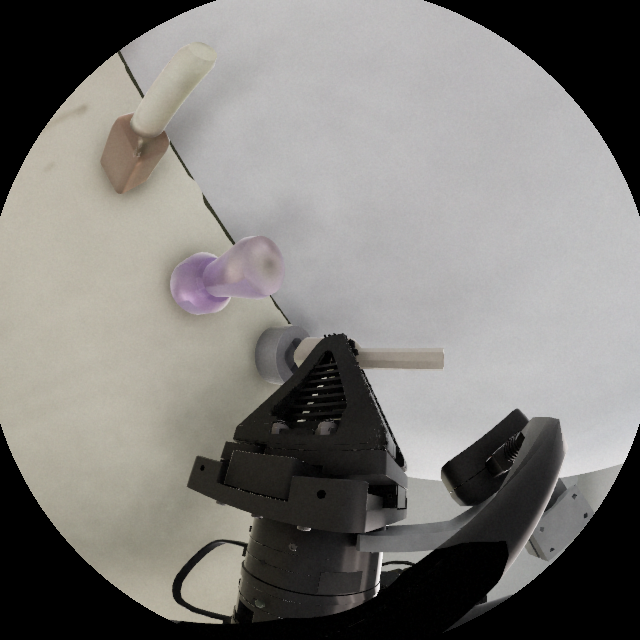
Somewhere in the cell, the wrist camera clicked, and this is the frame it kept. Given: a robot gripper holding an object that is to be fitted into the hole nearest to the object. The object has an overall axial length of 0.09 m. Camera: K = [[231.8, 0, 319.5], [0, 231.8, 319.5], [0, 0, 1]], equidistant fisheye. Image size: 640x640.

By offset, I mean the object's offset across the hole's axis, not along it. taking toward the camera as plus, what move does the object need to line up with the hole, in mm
-3 mm
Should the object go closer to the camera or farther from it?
Farther
